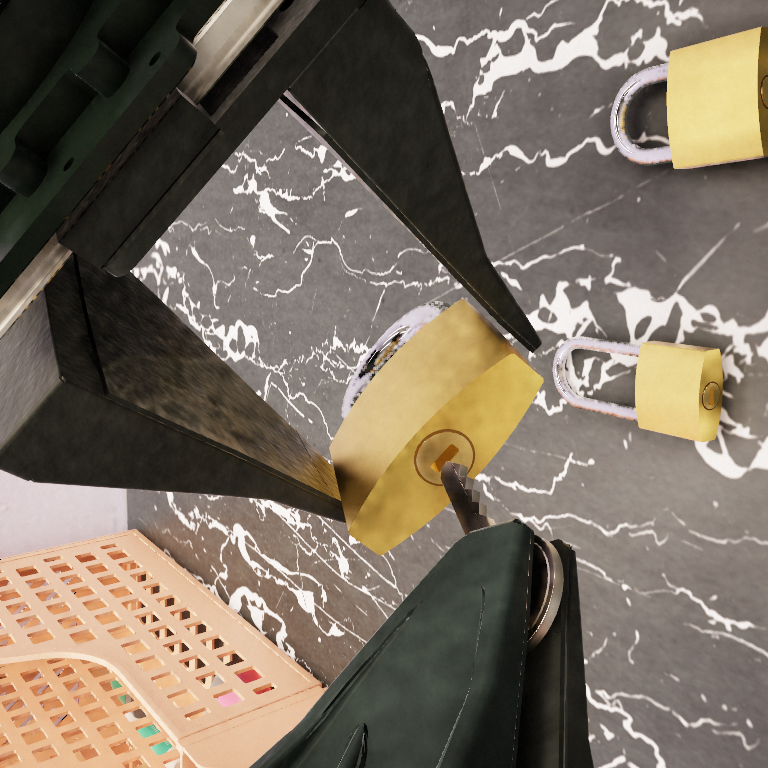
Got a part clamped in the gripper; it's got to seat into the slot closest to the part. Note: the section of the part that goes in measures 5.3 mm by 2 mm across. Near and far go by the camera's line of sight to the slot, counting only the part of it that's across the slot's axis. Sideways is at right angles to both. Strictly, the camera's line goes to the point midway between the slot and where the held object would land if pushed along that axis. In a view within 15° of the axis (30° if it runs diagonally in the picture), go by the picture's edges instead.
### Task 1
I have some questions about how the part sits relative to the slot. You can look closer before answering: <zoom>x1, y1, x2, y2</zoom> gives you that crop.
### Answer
<zoom>310, 320, 530, 540</zoom>
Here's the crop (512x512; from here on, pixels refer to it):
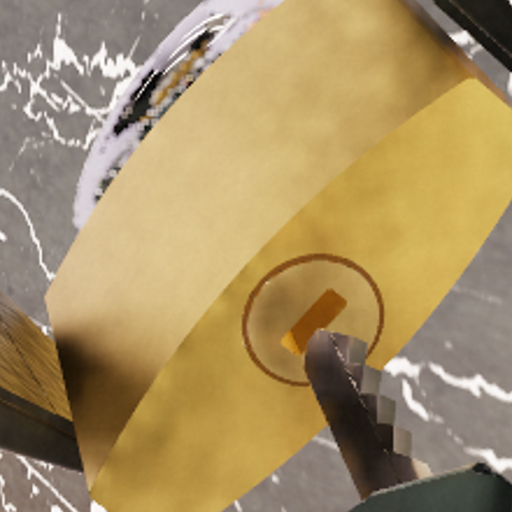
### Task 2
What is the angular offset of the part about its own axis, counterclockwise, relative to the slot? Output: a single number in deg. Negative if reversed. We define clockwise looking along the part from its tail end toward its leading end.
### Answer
11
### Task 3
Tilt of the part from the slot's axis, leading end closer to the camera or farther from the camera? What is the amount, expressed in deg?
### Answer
Closer, 11°
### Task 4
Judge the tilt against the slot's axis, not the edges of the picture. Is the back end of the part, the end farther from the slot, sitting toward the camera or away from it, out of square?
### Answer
Away from it
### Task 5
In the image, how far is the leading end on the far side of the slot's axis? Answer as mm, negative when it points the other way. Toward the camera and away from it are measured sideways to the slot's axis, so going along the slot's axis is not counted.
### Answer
-4.3
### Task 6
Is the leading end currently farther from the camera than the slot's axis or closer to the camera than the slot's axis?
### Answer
Closer
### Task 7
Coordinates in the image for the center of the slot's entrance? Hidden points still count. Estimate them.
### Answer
[313, 322]
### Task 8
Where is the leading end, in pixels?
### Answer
[319, 339]
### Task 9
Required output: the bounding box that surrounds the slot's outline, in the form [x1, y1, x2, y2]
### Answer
[278, 286, 349, 358]
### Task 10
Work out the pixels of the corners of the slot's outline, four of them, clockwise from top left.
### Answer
[328, 286], [349, 302], [299, 358], [278, 342]
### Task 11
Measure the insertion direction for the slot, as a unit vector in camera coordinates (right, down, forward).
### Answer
[-0.16, -0.34, 0.93]
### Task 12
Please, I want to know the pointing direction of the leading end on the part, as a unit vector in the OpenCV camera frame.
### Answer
[-0.22, -0.51, 0.84]
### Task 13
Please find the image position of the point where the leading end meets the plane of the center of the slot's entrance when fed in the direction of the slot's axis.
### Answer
[289, 282]
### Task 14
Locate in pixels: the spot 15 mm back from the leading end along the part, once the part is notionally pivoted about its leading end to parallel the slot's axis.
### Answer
[368, 433]
